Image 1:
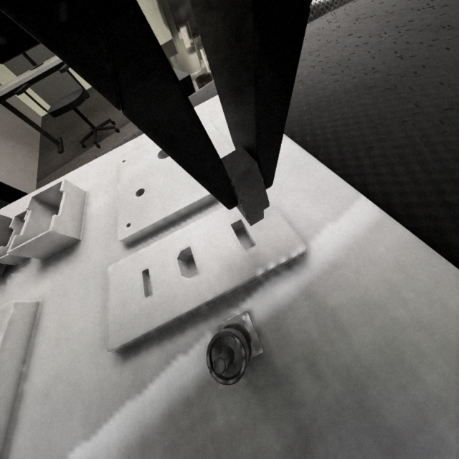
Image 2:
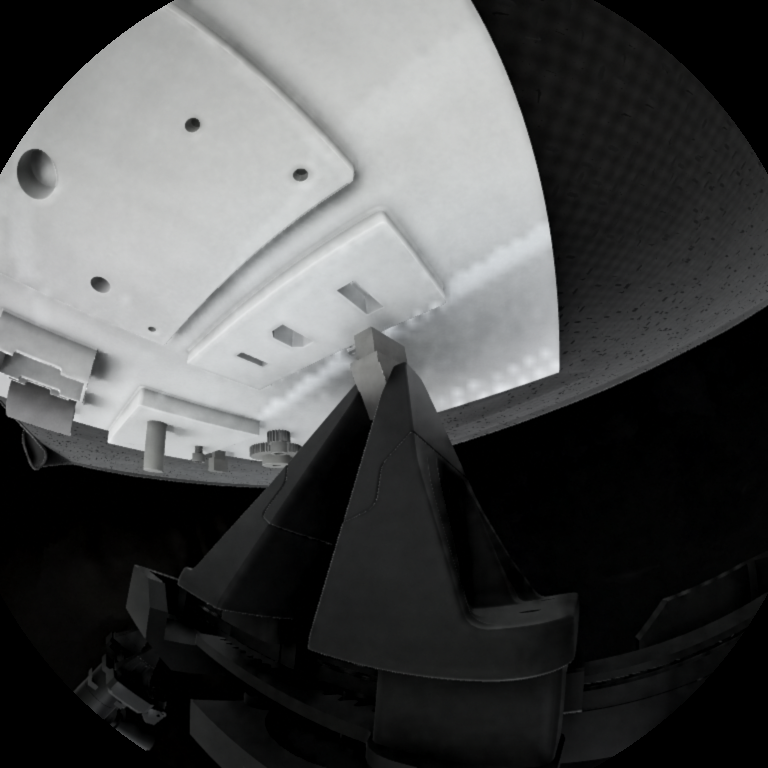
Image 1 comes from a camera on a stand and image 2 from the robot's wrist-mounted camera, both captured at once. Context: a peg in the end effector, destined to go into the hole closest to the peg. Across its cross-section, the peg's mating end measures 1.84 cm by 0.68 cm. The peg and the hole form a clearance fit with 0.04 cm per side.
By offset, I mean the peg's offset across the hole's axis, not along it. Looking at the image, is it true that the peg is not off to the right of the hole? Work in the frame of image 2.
No

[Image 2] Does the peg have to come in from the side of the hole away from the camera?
No

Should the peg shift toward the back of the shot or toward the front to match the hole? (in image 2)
Toward the back

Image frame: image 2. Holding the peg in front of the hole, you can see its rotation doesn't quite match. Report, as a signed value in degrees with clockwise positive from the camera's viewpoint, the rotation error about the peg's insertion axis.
-5.0 degrees

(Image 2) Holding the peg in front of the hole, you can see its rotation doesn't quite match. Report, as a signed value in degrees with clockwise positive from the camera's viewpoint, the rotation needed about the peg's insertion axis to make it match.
+5.0 degrees

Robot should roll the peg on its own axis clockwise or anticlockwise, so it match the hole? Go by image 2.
clockwise
